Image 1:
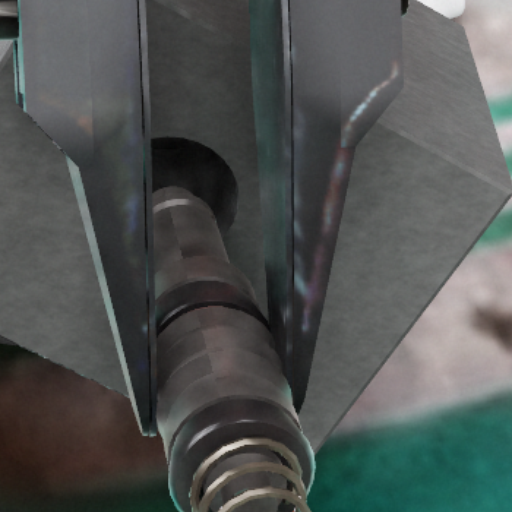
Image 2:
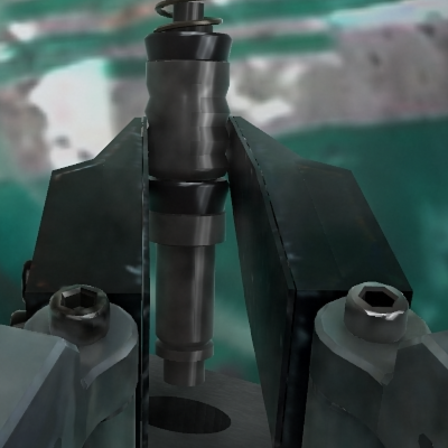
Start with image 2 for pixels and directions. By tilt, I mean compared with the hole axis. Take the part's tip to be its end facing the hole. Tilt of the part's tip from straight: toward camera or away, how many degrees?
Away, 2°
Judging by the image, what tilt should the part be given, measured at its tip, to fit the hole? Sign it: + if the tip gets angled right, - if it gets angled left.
-6°
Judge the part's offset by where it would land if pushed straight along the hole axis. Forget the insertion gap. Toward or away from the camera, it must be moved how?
Away from the camera
